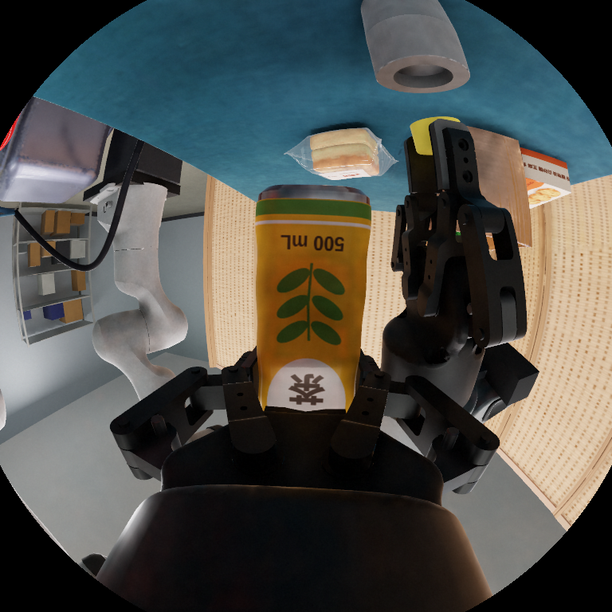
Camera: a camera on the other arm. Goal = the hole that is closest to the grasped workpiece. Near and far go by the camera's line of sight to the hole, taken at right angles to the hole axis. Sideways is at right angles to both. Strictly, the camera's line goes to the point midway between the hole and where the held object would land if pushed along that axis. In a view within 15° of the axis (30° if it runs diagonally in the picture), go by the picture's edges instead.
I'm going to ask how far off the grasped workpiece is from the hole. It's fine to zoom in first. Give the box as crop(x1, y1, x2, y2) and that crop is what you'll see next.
crop(360, 60, 460, 160)
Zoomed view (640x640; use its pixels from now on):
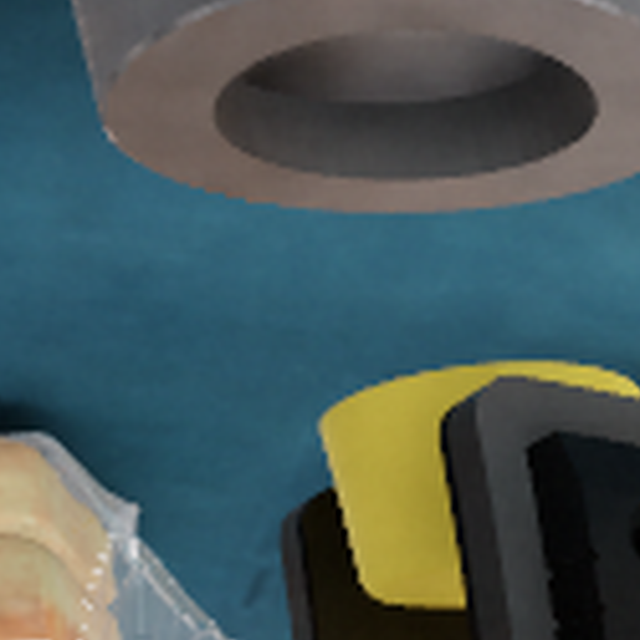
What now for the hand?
Tilt the grasped workpiece's back end 6° left, pivoting on its leading end. Then guide it straight in.
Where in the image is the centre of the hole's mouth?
x=406, y=112
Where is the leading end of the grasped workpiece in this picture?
x=480, y=409
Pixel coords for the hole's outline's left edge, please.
x=216, y=129
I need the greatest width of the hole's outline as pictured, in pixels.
386
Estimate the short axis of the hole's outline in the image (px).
151
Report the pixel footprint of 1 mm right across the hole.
10.4
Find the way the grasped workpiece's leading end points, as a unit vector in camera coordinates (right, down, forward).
[-0.22, -0.90, -0.39]
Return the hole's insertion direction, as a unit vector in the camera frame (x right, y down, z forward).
[-0.14, -0.88, -0.45]
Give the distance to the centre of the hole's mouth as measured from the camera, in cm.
16.9 cm
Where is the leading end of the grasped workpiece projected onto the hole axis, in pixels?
x=466, y=406
